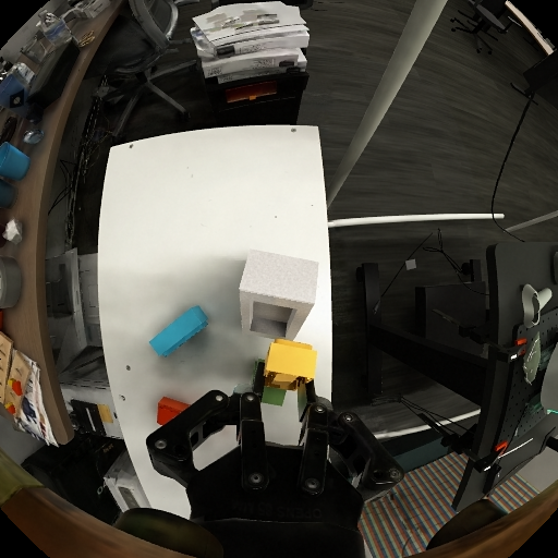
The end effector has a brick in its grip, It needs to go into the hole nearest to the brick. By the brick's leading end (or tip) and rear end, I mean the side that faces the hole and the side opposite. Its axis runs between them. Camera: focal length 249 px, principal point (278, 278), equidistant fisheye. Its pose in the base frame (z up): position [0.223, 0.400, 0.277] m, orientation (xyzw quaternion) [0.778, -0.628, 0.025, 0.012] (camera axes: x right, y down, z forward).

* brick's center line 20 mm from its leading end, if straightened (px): (283, 378)
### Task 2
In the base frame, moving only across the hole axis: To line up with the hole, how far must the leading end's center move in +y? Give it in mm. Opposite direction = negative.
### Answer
18.5
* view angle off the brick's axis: 72°
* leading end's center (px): (287, 353)
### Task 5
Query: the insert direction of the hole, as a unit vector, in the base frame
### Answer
[0.87, 0.00, -0.49]
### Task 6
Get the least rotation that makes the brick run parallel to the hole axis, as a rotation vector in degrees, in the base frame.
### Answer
[0, -3, 1]
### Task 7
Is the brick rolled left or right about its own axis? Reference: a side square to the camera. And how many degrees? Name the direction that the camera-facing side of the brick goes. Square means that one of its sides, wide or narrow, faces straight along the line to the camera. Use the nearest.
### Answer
right, 7°
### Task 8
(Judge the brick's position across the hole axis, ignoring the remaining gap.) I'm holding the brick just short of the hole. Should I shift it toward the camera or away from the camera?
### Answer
I should shift it toward the camera.
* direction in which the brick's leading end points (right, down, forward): [0.16, -0.81, 0.56]
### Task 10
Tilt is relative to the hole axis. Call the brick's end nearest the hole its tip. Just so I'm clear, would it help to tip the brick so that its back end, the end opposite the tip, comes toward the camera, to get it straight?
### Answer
No
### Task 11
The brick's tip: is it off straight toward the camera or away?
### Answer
Away, by 3°.
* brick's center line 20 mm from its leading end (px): (283, 377)
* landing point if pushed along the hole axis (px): (291, 329)
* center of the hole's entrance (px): (270, 321)
